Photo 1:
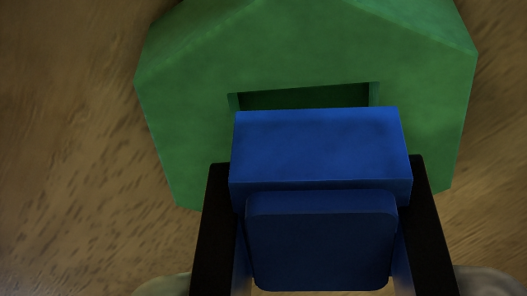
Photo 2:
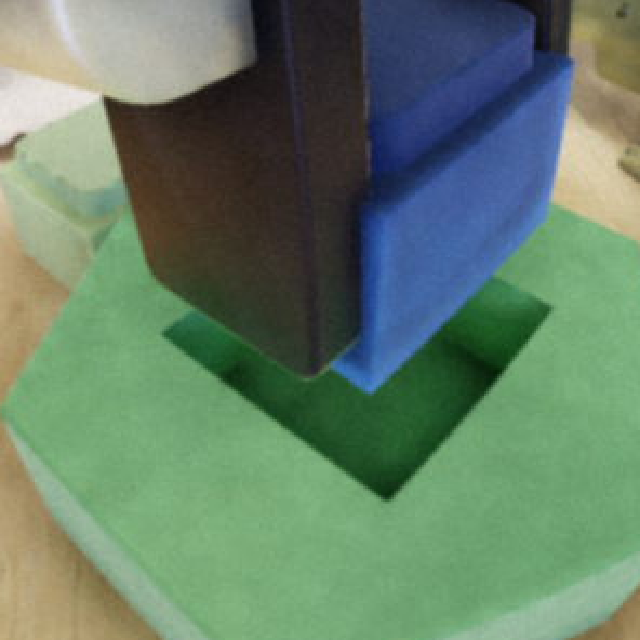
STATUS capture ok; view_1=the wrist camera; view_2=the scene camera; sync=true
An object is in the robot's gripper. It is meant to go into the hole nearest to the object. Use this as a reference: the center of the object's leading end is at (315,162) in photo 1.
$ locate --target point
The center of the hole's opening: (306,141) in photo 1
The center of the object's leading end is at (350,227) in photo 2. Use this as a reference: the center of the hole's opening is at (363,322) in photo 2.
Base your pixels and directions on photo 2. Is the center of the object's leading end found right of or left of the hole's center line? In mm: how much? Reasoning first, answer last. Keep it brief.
Leading end at (350,227), hole at (363,322)
Gap along the axis ≈ 10.7 mm
Pushed straight in, it lands at (348,299)
Its miss has a component of 16.3 px left
Scale that way ≈ 8.57 px/mm
Offset = 16.3 / 8.57 = 1.9 mm
=> 1.9 mm left
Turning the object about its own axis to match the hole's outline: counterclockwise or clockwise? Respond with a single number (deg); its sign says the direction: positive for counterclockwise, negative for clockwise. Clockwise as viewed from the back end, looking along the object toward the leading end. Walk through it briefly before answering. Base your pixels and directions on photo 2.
Across its leading end, its midline runs from (249,172) to (473,295)
Matched to the hole, that would run from (246,174) to (476,293)
So it's rolled about 2° clockwise
=> 2
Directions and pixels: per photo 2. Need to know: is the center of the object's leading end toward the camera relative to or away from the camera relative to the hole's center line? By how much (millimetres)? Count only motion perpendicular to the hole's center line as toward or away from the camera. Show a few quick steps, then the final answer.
Photo 2: leading end at (350,227), hole at (363,322)
Photo 1: leading end at (315,162), hole at (306,141)
Let g be the gap along the axis, d the offset away from photo 2's camera, and s the offset to the right in photo 2
s ≈ -1.9 mm
In photo 2 it looks 10.1 mm out along the axis: 0.7 g + 0.71 d + 0.01 s = 10.1
In photo 1 it looks 4.7 mm out along the axis: 0.69 g - 0.43 d + 0.58 s = 4.7
Solving: g = 10.7 mm, d = 3.7 mm
=> 3.7 mm away
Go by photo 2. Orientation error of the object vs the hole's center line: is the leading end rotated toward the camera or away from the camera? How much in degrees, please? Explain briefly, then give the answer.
If it were straight, the object would be seen about 52° from end-on
It's seen about 51° from end-on
Its back end leans 52 - 51 = 1° toward the camera, so its leading end points away from the camera
=> 1° away
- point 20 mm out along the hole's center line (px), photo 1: (310,206)
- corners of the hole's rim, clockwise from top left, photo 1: (226,93), (379,81), (374,182), (246,191)
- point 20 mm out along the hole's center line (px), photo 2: (370,173)
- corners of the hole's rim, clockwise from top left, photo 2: (159,333), (342,201), (554,307), (386,503)
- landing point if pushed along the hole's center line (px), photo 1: (313,129)
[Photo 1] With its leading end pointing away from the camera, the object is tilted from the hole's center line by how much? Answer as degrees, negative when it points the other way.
-1
